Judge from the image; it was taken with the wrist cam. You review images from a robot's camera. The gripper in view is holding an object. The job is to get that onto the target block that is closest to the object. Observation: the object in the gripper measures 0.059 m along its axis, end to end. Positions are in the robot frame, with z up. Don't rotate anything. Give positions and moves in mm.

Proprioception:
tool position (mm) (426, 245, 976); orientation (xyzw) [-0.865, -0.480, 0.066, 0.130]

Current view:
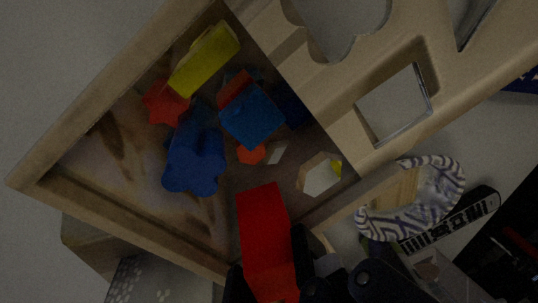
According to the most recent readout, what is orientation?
[-0.865, -0.480, 0.066, 0.130]
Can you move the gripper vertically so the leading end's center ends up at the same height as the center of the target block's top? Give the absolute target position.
(426, 245, 924)
